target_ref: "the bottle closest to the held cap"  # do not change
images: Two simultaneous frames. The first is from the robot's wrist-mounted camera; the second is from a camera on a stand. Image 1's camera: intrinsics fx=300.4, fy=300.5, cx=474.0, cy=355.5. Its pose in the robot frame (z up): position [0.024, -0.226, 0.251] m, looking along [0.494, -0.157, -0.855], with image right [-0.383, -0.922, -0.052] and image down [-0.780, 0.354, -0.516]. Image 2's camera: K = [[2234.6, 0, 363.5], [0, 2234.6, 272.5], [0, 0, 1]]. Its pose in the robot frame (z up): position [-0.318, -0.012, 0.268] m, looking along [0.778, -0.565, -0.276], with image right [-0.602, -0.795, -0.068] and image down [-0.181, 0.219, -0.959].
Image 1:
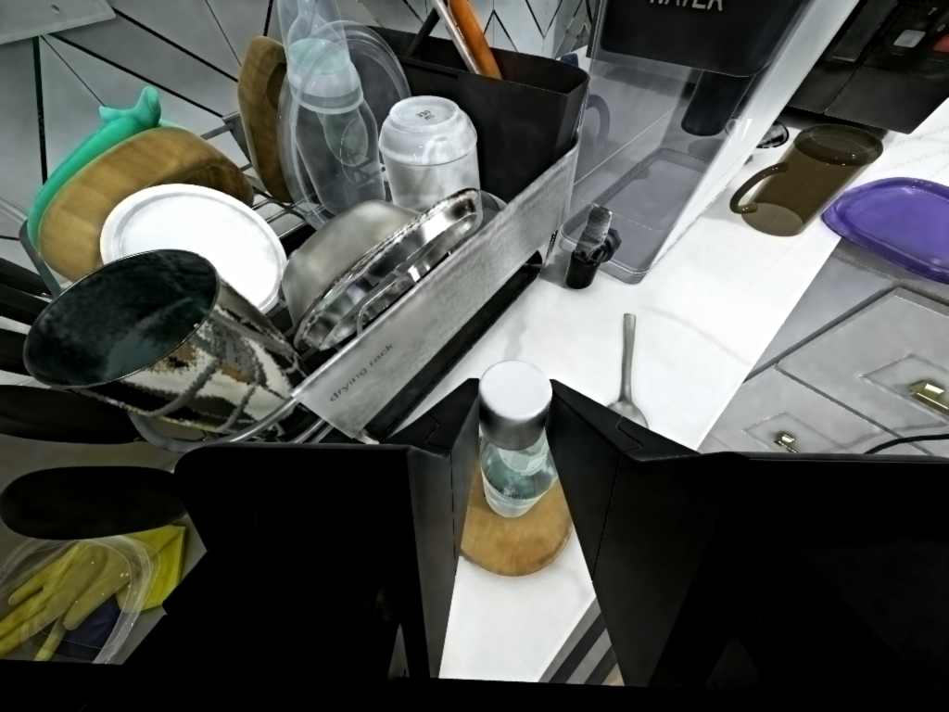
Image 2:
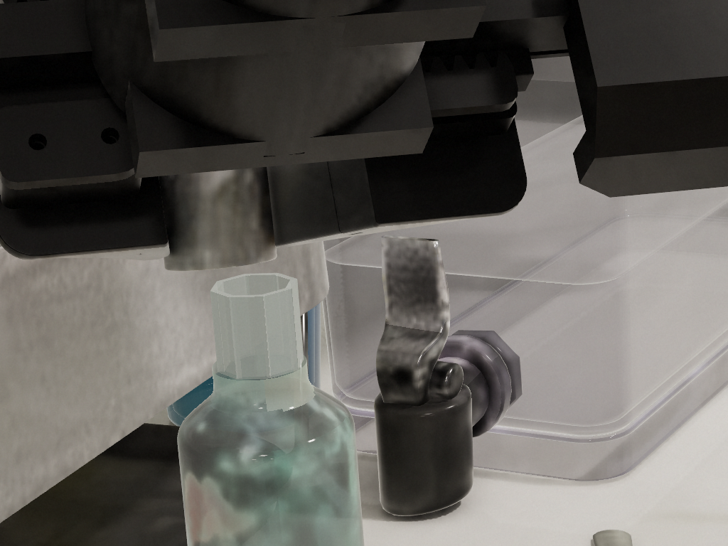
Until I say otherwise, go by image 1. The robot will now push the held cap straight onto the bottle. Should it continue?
No. Tilt the held cap's top 2 degrees right and 10 degrees towards the camera, pivoting on its lower end. Move the held cap 0.0066 m right and 0.0024 m towards the camera. Then slide it straight on.
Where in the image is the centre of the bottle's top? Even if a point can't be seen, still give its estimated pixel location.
(527, 435)
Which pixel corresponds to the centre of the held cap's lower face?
(511, 420)
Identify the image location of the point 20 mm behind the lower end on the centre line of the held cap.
(515, 388)
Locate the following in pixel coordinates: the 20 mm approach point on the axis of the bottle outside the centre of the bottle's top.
(533, 416)
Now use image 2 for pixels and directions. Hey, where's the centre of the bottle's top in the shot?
(254, 284)
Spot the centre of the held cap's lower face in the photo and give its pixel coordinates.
(221, 263)
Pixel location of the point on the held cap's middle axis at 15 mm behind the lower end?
(213, 190)
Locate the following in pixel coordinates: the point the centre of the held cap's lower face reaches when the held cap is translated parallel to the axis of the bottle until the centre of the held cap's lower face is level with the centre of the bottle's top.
(222, 283)
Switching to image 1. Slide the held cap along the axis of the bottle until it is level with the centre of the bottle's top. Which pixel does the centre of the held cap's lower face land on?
(510, 424)
